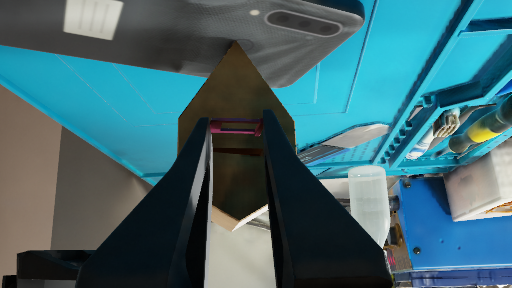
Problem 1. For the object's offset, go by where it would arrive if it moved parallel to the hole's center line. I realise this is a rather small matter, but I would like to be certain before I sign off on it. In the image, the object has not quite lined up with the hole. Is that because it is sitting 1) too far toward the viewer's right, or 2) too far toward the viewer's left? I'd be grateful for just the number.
2

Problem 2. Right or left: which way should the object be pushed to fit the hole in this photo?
It should be pushed to the right.

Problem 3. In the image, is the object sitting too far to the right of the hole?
No

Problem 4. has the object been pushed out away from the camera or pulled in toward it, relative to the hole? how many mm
pushed out away from the camera, 2.6 mm
